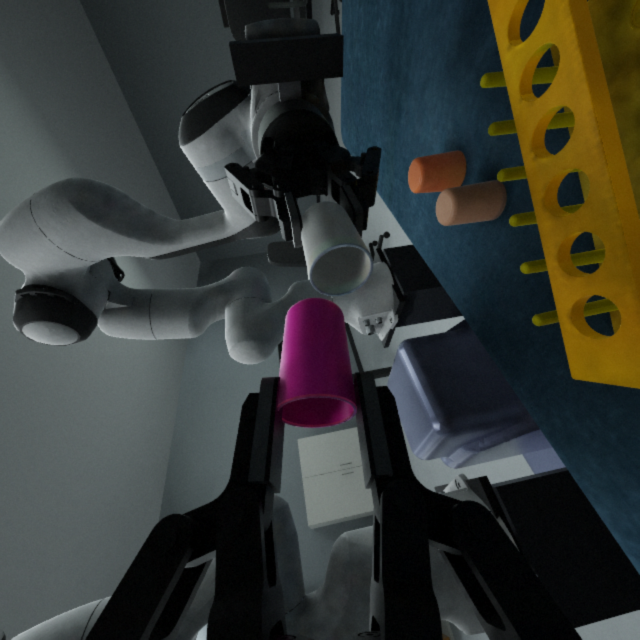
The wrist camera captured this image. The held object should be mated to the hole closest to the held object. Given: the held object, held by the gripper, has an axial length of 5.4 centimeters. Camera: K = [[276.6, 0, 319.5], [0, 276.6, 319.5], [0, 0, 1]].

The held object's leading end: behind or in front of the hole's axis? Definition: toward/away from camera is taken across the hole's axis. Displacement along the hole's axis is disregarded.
behind
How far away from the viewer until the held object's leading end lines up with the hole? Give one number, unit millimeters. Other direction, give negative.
-5
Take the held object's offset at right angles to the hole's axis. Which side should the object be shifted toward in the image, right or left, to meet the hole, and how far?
Right, 20 mm
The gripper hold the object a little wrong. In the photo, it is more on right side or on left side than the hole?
Left side
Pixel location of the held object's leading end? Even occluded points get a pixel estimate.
x=314, y=314
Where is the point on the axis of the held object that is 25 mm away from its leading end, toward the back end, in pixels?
x=316, y=354
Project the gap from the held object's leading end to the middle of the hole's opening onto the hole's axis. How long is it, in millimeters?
19 mm
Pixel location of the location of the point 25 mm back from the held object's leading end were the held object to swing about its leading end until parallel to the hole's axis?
x=324, y=353
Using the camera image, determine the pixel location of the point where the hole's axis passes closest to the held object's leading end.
x=350, y=296
